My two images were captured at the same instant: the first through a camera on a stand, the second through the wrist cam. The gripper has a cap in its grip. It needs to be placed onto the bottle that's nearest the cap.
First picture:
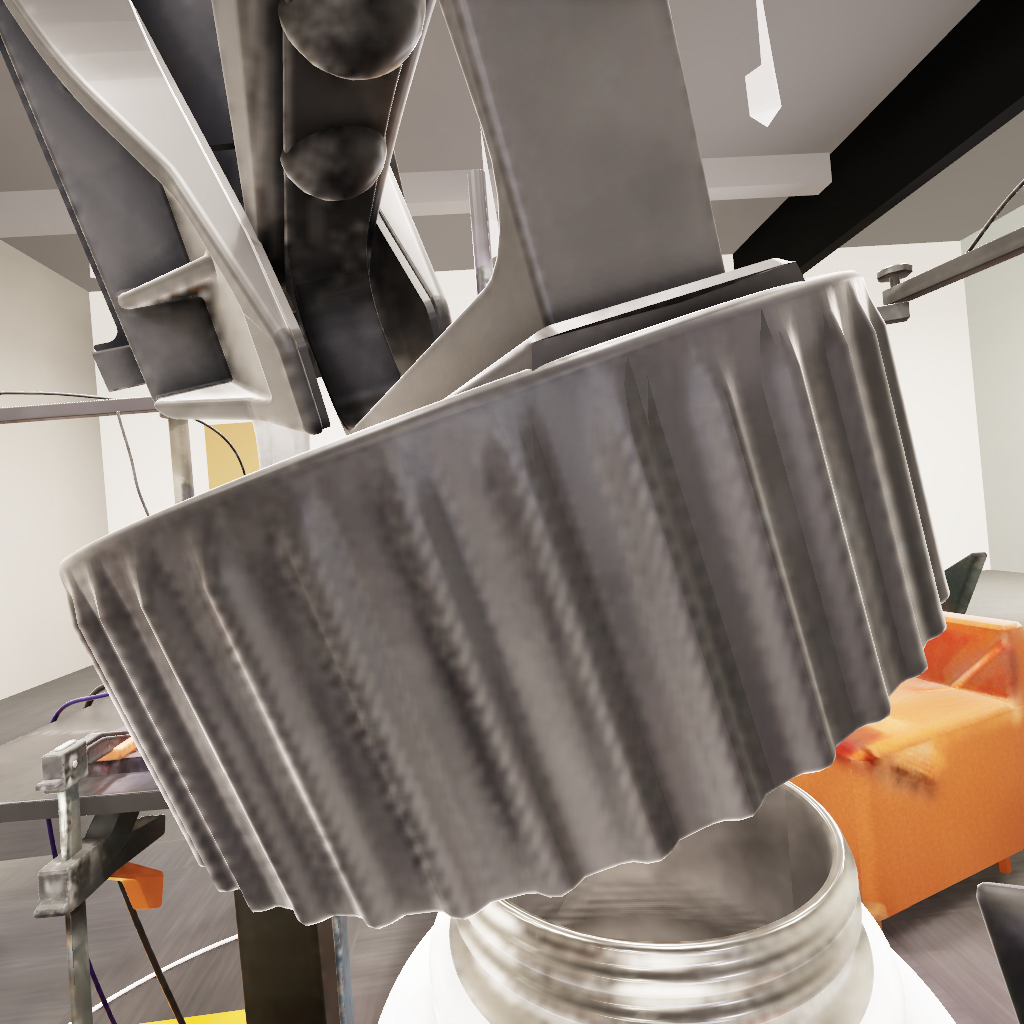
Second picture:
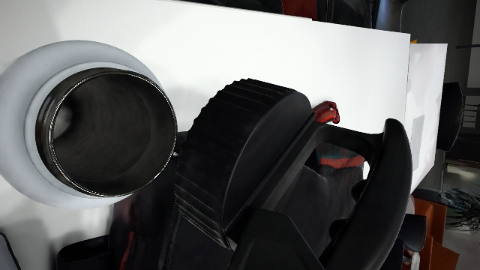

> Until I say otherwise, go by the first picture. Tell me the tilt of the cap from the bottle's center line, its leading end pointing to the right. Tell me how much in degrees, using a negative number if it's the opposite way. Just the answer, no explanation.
15
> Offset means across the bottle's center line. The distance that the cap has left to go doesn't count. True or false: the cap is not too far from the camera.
True
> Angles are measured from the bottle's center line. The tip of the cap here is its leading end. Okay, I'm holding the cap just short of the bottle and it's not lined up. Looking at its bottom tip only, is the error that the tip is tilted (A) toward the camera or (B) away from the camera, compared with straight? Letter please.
B
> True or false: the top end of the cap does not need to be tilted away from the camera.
False
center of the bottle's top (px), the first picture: (638, 814)
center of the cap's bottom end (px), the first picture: (547, 636)
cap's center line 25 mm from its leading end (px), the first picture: (461, 405)
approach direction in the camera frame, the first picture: [0.08, 1.00, -0.01]
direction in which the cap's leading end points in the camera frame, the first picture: [0.34, 0.93, 0.12]
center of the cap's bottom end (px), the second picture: (231, 152)
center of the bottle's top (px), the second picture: (123, 135)
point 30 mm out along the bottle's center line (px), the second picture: (156, 144)
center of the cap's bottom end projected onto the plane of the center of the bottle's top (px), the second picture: (186, 141)
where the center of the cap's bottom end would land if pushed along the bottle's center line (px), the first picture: (573, 981)
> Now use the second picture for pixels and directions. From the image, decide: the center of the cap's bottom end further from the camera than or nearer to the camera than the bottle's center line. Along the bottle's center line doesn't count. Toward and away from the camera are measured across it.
further
